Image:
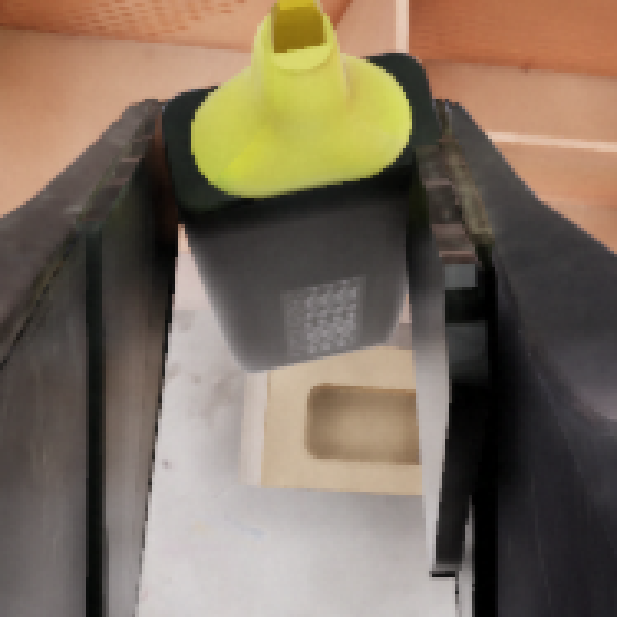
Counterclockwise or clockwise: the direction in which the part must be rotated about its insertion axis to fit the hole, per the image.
clockwise
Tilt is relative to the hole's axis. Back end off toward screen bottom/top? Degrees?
Toward screen top, 10°
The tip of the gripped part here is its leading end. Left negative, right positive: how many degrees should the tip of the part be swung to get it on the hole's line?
-11°
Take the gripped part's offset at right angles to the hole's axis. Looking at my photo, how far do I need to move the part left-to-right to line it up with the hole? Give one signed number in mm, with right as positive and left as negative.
+24.5 mm
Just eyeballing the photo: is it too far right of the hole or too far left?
It's too far left.
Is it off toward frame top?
Yes
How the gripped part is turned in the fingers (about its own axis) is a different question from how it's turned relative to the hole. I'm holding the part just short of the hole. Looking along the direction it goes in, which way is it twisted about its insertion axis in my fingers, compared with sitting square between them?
Counterclockwise
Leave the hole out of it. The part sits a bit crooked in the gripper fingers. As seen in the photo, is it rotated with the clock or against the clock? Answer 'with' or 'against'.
against
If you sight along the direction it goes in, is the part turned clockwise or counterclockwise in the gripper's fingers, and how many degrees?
Counterclockwise, 12 degrees
